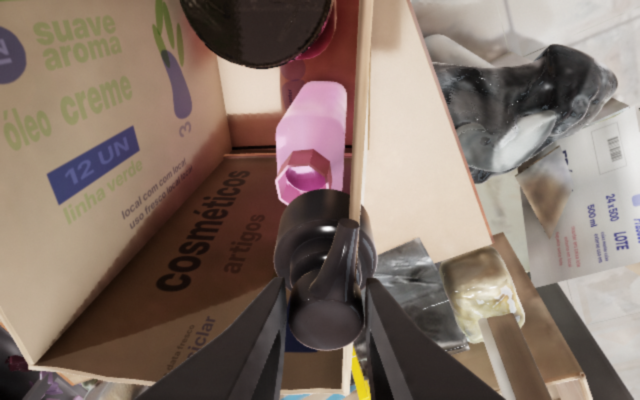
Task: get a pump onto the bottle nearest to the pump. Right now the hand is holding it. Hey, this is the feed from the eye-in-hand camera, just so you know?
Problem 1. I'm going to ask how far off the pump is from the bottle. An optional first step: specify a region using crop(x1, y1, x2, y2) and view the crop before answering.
crop(200, 60, 490, 350)
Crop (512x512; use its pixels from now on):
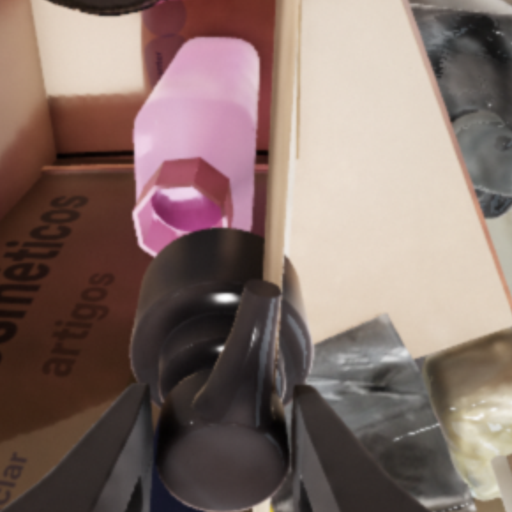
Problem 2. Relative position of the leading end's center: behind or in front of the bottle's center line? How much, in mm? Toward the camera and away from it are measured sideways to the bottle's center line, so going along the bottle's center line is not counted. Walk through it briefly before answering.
Leading end at [220, 299], bottle at [180, 226]
Gap along the axis ≈ 54.1 mm
Pushed straight on, it lands at [235, 195]
Its miss has a component of 42.1 px toward the viewer
Scale that way ≈ 3.06 px/mm
Offset = 42.1 / 3.06 = 13.8 mm
Answer: 13.8 mm in front
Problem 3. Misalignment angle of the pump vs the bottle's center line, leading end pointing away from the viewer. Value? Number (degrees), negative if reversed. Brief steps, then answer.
Leading end at [220, 299]
30 mm back along its center line: [222, 389]
If it were straight, that would be at [208, 391]
The difference has a component of 4.8 px toward the viewer
At about 4.26 px/mm, that's 4.8 / 4.26 = 1.1 mm
Its rear end leans asin(1.1 / 30) = 2° that way, so its leading end points away from the viewer
Answer: 2
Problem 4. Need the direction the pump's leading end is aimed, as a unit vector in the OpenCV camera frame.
[0.00, -0.47, 0.88]
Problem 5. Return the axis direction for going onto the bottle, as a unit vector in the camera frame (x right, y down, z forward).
[0.09, -0.49, 0.87]
